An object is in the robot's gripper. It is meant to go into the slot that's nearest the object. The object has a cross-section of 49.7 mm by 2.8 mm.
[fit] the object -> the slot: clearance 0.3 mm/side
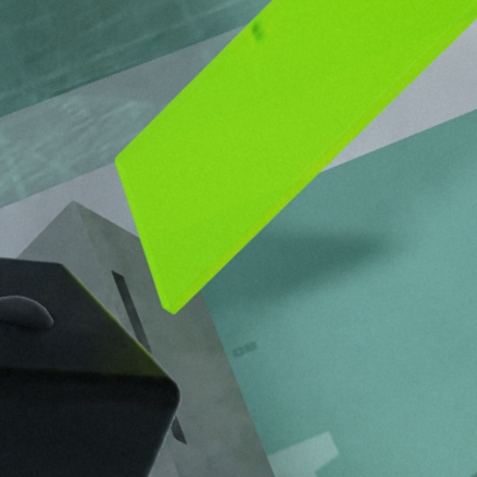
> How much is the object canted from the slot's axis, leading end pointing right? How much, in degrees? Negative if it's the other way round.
-1
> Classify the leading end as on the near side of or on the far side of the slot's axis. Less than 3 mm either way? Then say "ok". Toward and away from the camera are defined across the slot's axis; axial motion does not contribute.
Far side
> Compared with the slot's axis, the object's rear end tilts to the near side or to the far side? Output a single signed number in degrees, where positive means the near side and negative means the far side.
-1
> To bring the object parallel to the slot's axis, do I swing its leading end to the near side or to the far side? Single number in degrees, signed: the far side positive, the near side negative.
+1
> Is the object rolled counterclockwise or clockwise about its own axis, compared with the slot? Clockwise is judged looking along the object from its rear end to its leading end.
Clockwise
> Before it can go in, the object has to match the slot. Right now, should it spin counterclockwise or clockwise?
counterclockwise
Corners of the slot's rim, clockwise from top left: (110, 269), (123, 276), (187, 445), (174, 438)
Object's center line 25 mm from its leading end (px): (228, 149)
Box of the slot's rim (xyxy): [110, 269, 187, 445]
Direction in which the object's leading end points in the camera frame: [-0.68, 0.66, 0.32]
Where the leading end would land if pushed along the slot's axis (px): (113, 265)
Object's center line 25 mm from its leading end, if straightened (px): (227, 149)
